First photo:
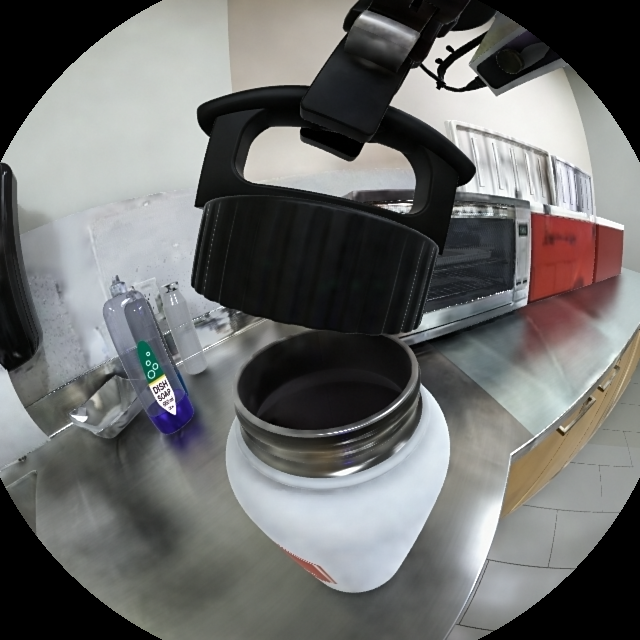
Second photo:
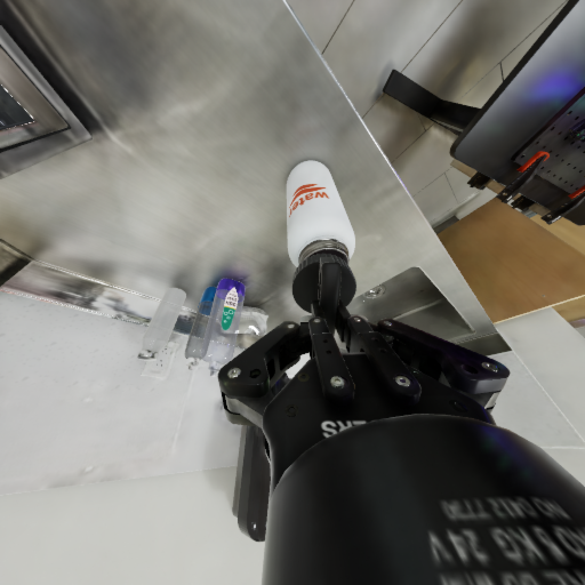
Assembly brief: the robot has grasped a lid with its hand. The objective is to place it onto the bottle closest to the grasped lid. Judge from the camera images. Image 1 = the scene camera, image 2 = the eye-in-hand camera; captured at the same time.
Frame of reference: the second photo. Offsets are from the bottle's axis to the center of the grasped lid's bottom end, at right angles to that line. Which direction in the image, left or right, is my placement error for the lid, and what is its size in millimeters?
Left, 6.1 mm
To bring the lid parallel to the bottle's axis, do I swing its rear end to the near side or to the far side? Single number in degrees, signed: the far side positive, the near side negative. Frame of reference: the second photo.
21
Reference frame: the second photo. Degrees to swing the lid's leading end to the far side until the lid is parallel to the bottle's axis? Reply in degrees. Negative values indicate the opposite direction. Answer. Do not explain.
-21
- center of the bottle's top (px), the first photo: (322, 363)
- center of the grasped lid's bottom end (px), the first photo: (307, 293)
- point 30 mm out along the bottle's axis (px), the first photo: (306, 269)
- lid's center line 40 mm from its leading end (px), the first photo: (333, 166)
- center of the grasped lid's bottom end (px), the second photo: (322, 281)
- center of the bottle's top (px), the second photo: (324, 267)
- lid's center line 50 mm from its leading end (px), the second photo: (326, 307)
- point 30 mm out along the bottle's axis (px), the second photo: (328, 286)
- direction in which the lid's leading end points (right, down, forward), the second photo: [0.05, -0.53, 0.85]
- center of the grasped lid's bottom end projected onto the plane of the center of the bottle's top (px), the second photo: (319, 268)
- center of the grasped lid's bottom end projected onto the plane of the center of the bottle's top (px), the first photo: (317, 355)
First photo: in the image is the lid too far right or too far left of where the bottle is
too far left
